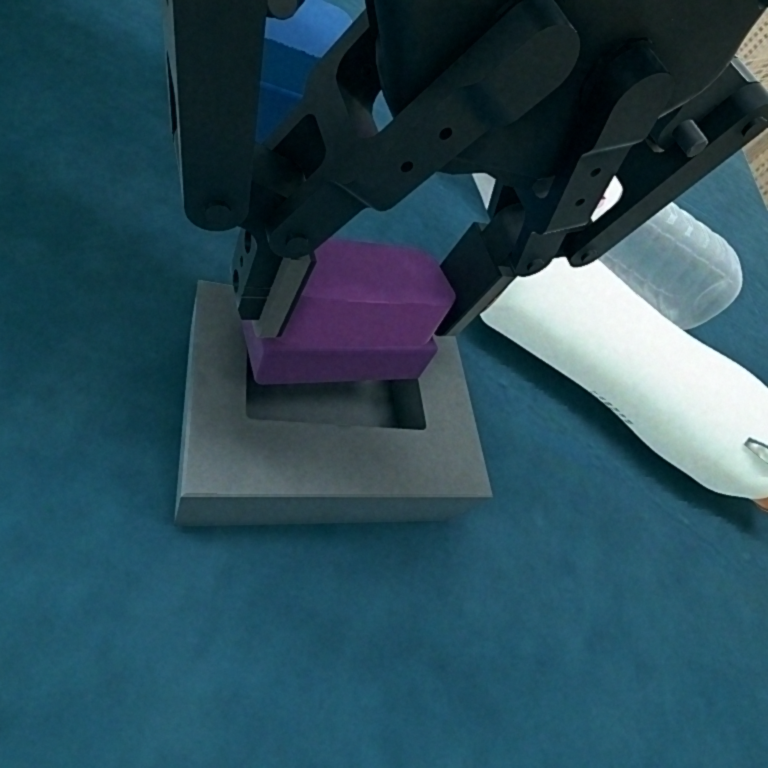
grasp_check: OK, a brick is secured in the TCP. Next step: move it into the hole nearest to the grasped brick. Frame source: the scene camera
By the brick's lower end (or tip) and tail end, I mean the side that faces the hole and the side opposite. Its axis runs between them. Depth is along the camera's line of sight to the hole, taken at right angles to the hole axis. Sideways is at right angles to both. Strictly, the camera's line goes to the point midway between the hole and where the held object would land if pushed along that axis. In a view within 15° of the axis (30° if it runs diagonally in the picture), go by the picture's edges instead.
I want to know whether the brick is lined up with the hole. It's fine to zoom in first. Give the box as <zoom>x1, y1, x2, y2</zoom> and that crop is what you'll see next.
<zoom>210, 180, 540, 510</zoom>
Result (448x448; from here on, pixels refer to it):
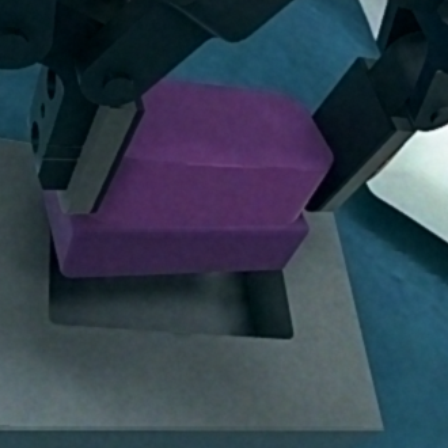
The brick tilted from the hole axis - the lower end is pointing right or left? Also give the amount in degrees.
right, 4°
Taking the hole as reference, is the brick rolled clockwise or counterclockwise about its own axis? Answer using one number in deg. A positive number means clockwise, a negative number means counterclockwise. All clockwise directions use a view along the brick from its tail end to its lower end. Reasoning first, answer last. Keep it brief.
Across its lower end, its midline runs from (50, 228) to (268, 227)
Matched to the hole, that would run from (48, 212) to (273, 240)
So it's rolled about 9° counterclockwise
Final answer: -9
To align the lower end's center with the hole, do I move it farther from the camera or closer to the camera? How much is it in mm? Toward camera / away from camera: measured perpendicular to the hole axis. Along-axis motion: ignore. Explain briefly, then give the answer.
Lower end at (168, 227), hole at (176, 274)
Gap along the axis ≈ 3.4 mm
Pushed straight in, it lands at (164, 234)
Its miss has a component of 28.2 px farther from the camera
Scale that way ≈ 2.86 px/mm
Offset = 28.2 / 2.86 = 9.9 mm
Final answer: closer, 9.9 mm
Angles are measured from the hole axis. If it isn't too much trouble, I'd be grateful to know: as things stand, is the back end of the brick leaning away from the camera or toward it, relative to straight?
Away
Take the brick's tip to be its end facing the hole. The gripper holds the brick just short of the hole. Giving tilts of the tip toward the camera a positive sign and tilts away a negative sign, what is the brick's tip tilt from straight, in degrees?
+6°
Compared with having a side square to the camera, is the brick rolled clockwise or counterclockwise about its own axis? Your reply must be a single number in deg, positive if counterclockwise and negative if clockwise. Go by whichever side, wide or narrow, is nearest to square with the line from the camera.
34
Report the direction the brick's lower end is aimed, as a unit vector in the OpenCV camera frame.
[-0.37, 0.60, 0.71]
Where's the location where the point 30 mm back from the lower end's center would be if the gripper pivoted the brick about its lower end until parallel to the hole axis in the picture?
(207, 160)
